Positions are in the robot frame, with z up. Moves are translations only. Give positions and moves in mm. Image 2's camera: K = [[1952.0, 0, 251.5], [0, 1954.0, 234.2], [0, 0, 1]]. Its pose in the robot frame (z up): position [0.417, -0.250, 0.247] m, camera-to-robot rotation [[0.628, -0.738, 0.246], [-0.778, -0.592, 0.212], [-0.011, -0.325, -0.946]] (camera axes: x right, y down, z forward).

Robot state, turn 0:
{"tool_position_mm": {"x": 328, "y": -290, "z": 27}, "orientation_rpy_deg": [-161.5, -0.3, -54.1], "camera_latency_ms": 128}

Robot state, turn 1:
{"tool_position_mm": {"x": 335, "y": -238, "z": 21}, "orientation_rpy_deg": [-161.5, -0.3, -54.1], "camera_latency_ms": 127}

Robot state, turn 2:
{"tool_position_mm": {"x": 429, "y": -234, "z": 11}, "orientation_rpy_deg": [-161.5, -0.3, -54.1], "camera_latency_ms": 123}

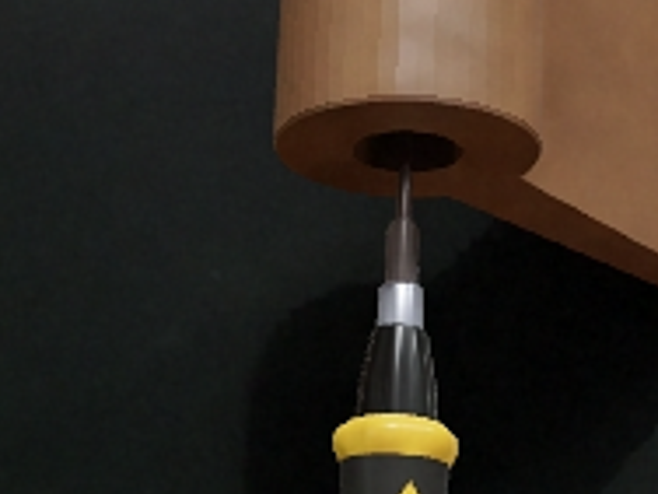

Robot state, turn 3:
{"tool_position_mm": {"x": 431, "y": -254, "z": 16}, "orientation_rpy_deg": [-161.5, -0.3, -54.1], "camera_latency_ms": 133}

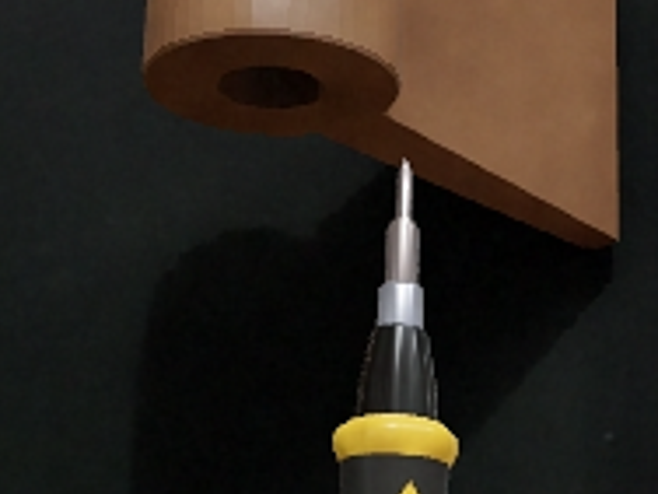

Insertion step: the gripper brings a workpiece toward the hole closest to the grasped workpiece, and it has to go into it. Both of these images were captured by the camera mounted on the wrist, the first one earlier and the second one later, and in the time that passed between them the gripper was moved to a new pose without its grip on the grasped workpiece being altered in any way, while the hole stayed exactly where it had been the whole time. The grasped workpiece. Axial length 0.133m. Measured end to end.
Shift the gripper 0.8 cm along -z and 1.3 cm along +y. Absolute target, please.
{"x": 431, "y": -241, "z": 8}
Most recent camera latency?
133 ms
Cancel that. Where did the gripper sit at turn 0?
{"x": 328, "y": -290, "z": 27}
